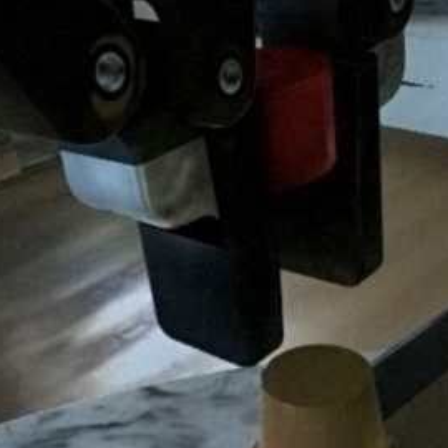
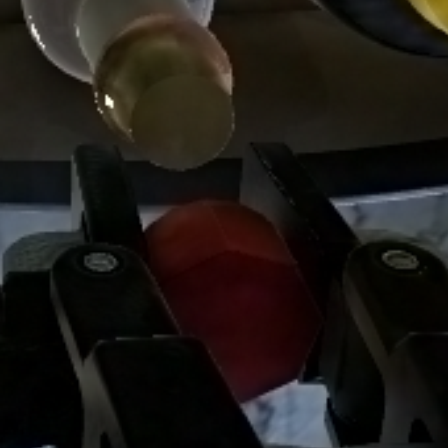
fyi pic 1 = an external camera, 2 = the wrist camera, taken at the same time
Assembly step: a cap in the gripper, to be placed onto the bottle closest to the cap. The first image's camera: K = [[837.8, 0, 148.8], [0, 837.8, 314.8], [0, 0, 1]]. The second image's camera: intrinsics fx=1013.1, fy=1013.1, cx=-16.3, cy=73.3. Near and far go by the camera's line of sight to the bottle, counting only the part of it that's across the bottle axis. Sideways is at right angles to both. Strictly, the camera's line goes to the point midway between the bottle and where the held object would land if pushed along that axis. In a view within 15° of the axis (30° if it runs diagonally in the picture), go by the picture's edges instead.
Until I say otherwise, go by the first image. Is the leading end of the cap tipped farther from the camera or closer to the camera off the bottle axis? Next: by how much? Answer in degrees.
Farther, 1 degree
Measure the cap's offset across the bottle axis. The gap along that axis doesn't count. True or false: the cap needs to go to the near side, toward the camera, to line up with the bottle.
True
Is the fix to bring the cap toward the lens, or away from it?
Toward the lens, 8 mm.
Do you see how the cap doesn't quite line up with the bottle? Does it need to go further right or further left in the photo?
It needs to go further right.
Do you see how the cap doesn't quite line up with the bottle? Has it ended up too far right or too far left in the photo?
It's ended up too far left.
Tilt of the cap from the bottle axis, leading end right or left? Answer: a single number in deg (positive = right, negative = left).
0
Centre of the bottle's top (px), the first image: (315, 374)
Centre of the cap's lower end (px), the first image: (257, 164)
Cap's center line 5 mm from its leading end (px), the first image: (253, 132)
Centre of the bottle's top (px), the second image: (182, 122)
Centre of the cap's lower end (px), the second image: (207, 273)
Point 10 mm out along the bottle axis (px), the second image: (194, 145)
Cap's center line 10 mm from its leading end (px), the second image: (223, 311)
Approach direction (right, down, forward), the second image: [-0.01, -0.34, 0.94]
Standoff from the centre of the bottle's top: 34 mm
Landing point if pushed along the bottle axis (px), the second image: (165, 171)
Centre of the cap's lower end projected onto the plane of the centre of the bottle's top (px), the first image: (279, 351)
